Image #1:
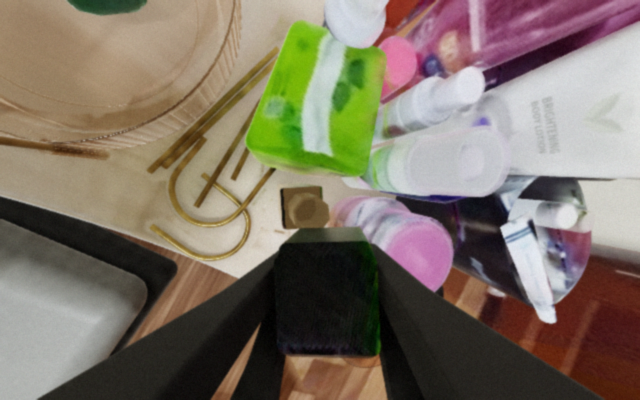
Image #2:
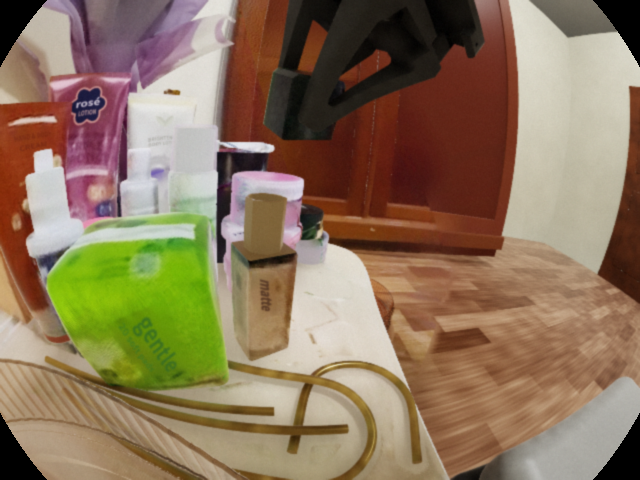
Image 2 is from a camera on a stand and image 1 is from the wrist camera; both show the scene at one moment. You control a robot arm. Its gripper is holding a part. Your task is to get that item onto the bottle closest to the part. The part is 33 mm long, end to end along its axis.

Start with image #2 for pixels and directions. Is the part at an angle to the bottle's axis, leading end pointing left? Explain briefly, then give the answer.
Leading end at (297, 131)
30 mm back along its center line: (309, 79)
If it were straight, that would be at (304, 80)
The difference has a component of 3.5 px right
At about 1.86 px/mm, that's 3.5 / 1.86 = 1.9 mm
Its rear end leans asin(1.9 / 30) = 4° that way, so its leading end points left
Final answer: yes

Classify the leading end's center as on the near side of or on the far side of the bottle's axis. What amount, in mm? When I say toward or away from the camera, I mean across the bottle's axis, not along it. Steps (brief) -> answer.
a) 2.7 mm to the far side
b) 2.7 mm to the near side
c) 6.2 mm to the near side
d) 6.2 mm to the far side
Image #2: leading end at (297, 131), bottle at (266, 197)
Image #1: leading end at (330, 263), bottle at (311, 215)
Let g be the gap along the axis, d the offset away from image #2's camera, and s the offset to the right in image #2
s ≈ 12.8 mm
In image #2 it looks 38.6 mm out along the axis: 0.98 g + 0.21 d - 0.01 s = 38.6
In image #1 it looks 19.2 mm out along the axis: 0.28 g + 0.94 d + 0.21 s = 19.2
Solving: g = 38.2 mm, d = 6.2 mm
Final answer: d

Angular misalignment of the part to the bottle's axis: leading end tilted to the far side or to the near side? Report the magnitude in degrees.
21° to the far side

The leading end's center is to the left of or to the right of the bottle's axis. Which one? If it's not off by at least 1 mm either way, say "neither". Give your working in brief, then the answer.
Leading end at (297, 131), bottle at (266, 197)
Gap along the axis ≈ 38.3 mm
Pushed straight on, it lands at (289, 196)
Its miss has a component of 22.4 px right
Scale that way ≈ 1.75 px/mm
Offset = 22.4 / 1.75 = 12.8 mm
Final answer: right

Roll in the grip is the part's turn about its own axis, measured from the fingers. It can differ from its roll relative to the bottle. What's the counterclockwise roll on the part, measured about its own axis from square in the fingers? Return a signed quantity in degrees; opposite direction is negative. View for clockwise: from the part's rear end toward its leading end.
-1
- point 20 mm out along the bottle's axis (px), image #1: (320, 222)
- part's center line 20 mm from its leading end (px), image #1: (328, 283)
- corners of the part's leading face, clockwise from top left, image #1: (296, 228), (361, 226), (364, 300), (299, 300)
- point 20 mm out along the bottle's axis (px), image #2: (269, 161)
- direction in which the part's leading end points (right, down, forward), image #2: [-0.24, 0.73, 0.64]
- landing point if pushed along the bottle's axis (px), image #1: (310, 237)
